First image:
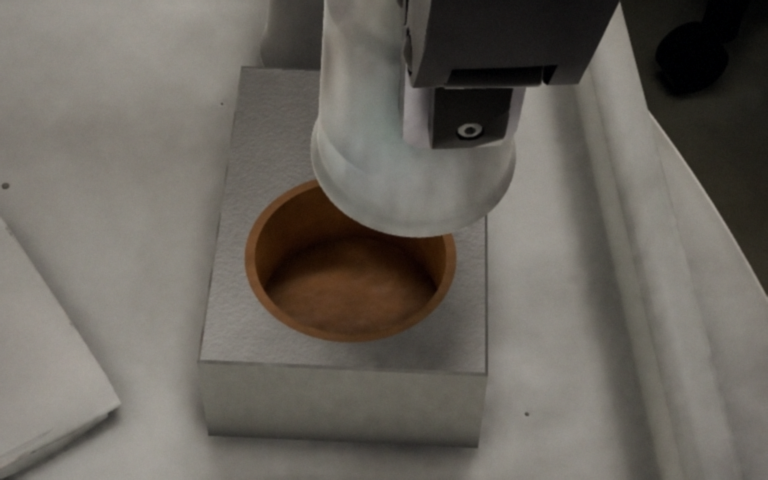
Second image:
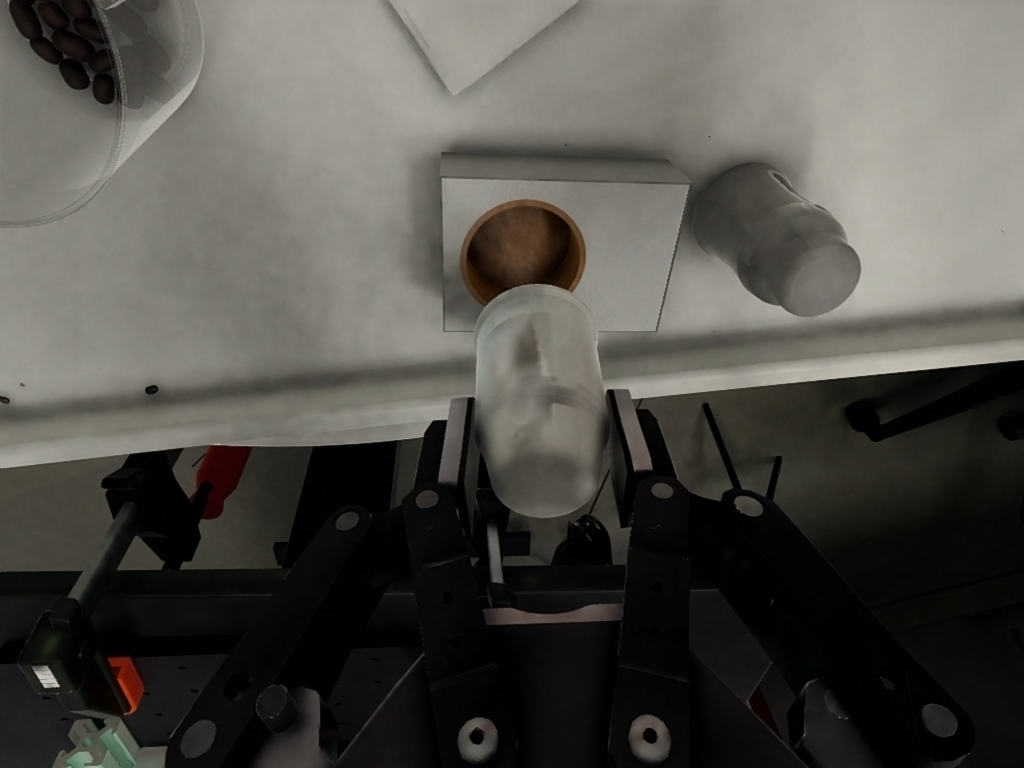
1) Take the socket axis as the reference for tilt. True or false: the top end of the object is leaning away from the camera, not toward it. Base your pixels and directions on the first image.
False
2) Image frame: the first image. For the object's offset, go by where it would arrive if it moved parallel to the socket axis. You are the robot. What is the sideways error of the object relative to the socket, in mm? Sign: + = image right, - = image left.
+13.4 mm
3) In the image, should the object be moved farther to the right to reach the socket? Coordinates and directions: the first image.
No
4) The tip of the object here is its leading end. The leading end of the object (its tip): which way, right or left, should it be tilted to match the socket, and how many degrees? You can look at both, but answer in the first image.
Right, 2°
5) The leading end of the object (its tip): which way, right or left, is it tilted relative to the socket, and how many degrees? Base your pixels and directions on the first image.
Left, 2°
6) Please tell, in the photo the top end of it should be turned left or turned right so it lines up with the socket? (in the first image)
left
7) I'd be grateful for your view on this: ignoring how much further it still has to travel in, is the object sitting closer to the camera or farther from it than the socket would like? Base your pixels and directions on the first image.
farther
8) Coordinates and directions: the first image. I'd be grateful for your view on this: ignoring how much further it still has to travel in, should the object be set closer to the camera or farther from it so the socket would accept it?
closer
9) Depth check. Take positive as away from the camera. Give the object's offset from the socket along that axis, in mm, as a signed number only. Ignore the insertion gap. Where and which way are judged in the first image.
+1.3
